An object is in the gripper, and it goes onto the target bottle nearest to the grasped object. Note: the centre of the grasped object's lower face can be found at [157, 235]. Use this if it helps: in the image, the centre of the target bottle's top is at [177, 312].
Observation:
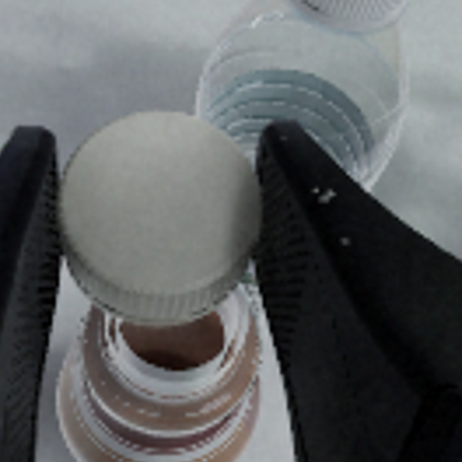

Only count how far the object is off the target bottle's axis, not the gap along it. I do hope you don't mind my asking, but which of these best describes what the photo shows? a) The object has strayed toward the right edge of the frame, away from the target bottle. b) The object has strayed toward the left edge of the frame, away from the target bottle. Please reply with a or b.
b
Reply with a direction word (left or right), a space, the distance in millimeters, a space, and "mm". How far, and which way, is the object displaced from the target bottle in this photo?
left 5.3 mm
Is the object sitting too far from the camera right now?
Yes
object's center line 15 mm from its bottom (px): [159, 198]
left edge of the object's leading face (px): [63, 221]
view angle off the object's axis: 21.4 degrees
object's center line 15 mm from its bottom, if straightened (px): [160, 198]
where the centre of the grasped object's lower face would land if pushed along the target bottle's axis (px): [155, 257]
